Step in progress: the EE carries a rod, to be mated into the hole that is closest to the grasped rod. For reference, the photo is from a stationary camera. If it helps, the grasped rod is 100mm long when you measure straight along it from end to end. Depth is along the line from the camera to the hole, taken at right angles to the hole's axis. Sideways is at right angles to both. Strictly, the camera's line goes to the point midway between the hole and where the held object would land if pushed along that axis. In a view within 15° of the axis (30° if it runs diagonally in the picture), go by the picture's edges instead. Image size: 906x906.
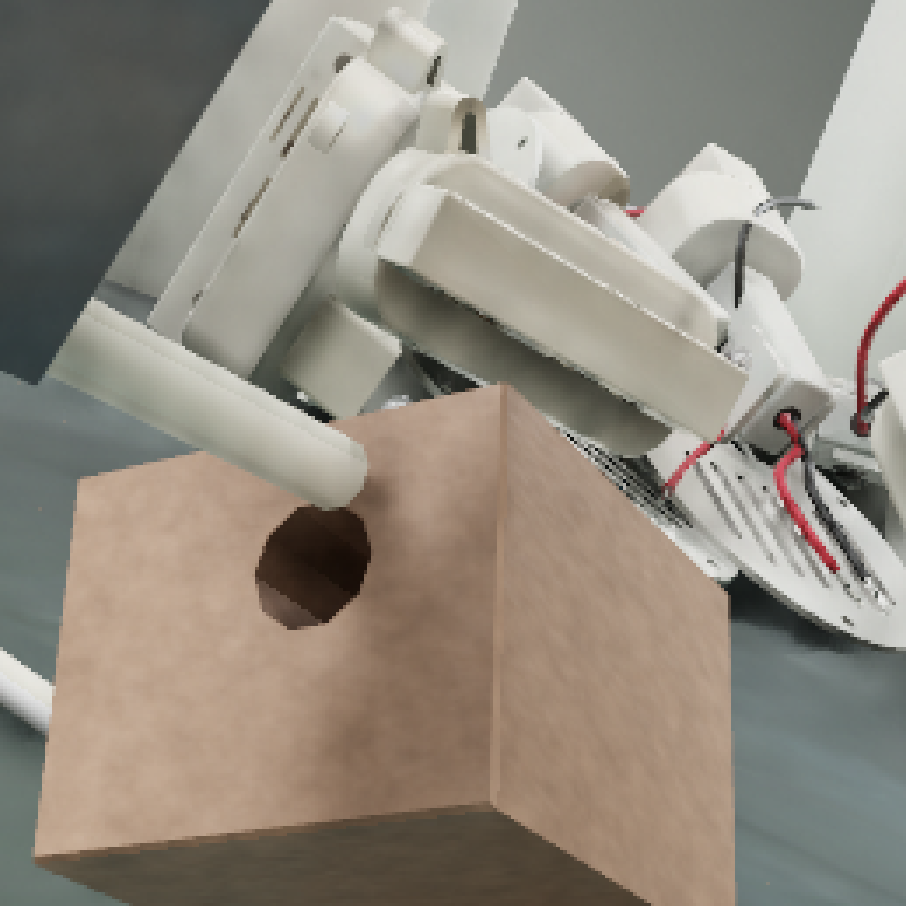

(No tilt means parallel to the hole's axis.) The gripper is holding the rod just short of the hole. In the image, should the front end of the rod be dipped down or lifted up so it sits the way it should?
down
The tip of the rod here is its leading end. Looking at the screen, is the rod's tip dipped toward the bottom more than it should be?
No
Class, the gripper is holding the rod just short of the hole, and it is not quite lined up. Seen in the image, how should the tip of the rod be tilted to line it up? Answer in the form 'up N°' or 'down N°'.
down 7°
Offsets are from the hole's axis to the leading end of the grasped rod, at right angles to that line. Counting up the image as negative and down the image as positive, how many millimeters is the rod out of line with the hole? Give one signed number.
-6.0 mm
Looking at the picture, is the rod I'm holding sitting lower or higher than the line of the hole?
higher
